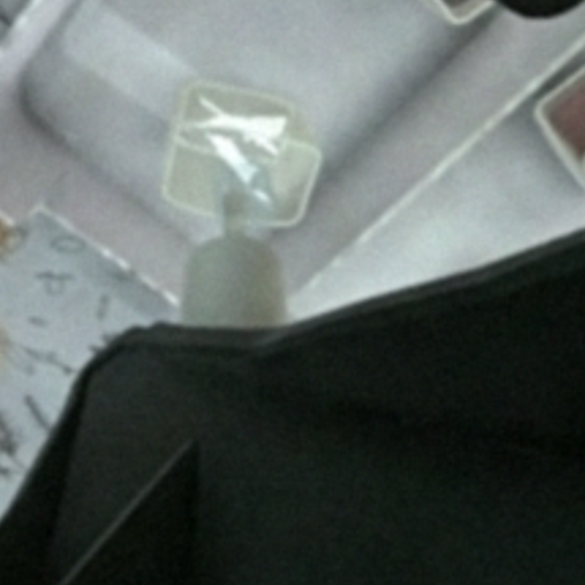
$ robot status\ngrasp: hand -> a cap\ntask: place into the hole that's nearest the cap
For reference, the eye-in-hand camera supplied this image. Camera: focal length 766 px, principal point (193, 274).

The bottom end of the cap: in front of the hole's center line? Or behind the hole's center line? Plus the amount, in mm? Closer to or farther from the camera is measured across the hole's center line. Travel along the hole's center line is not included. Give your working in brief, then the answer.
Leading end at (235, 193), hole at (245, 213)
Gap along the axis ≈ 3.0 mm
Pushed straight in, it lands at (234, 186)
Its miss has a component of 28.8 px toward the viewer
Scale that way ≈ 4.87 px/mm
Offset = 28.8 / 4.87 = 5.9 mm
So: In front, 5.9 mm

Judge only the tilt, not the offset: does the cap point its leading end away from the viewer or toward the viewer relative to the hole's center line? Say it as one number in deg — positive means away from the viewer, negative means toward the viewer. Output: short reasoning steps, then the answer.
Leading end at (235, 193)
30 mm back along its center line: (233, 289)
If it were straight, that would be at (244, 284)
The difference has a component of 4.2 px away from the viewer
At about 5.73 px/mm, that's 4.2 / 5.73 = 0.7 mm
Its back end leans asin(0.7 / 30) = 1° that way, so its leading end points toward the viewer
So: -1

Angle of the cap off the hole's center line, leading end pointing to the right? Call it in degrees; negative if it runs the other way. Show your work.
Leading end at (235, 193)
30 mm back along its center line: (233, 289)
If it were straight, that would be at (244, 284)
The difference has a component of 11.9 px to the left
At about 6.86 px/mm, that's 11.9 / 6.86 = 1.7 mm
Its back end leans asin(1.7 / 30) = 3° that way, so its leading end points to the right
So: 3
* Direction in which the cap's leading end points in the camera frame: [0.06, -0.56, 0.83]
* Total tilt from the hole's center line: 4 degrees
